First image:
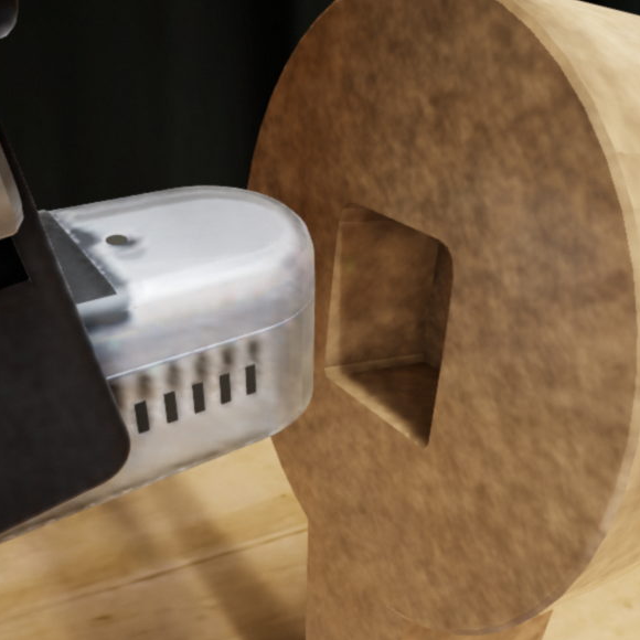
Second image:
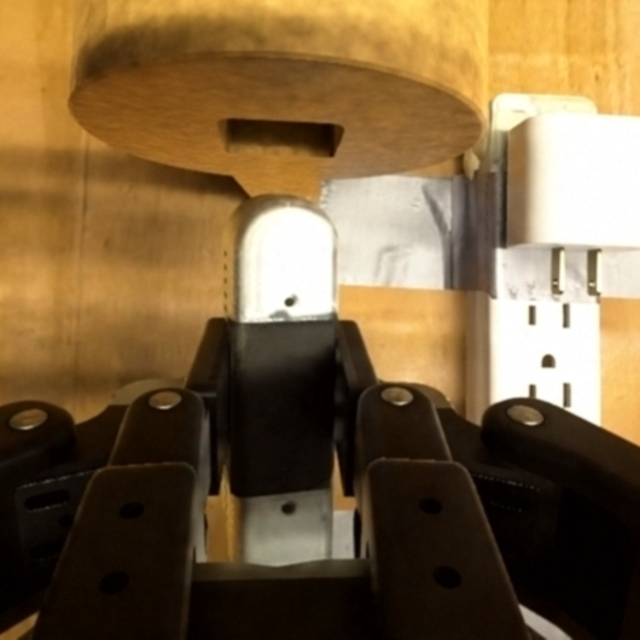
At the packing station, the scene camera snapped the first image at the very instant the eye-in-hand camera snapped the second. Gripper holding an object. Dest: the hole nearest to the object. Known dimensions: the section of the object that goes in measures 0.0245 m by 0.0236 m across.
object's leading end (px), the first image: x=300, y=290
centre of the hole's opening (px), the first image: x=382, y=319
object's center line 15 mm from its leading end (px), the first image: x=190, y=322
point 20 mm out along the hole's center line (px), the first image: x=253, y=333
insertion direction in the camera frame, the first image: [0.76, -0.14, 0.64]
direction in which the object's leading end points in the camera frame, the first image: [0.75, -0.31, 0.58]
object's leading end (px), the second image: x=279, y=193
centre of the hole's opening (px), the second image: x=280, y=140
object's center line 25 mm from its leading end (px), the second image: x=278, y=304
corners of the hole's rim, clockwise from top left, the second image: x=213, y=117, x=348, y=124, x=333, y=158, x=225, y=152
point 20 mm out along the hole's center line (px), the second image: x=277, y=224
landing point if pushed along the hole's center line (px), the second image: x=281, y=133
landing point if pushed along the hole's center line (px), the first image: x=387, y=284

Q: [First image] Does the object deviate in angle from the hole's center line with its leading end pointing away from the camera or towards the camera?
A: towards

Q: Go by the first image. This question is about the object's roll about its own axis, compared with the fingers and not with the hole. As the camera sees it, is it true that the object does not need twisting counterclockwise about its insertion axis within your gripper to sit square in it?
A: No

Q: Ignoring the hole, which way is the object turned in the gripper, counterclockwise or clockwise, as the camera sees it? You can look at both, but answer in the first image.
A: It's turned clockwise in the gripper.

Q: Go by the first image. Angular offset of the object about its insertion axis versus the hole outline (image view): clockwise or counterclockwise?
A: clockwise

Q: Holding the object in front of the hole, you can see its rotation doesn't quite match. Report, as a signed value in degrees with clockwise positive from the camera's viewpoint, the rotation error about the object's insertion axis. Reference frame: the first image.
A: +10 degrees

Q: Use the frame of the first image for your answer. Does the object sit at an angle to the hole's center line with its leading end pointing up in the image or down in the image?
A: up

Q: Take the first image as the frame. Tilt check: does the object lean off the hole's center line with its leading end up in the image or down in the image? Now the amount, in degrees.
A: 10° up

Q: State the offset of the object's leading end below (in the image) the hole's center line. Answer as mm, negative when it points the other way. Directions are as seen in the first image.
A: -4.9

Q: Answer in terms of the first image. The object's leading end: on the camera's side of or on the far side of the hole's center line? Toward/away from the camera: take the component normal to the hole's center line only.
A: camera's side
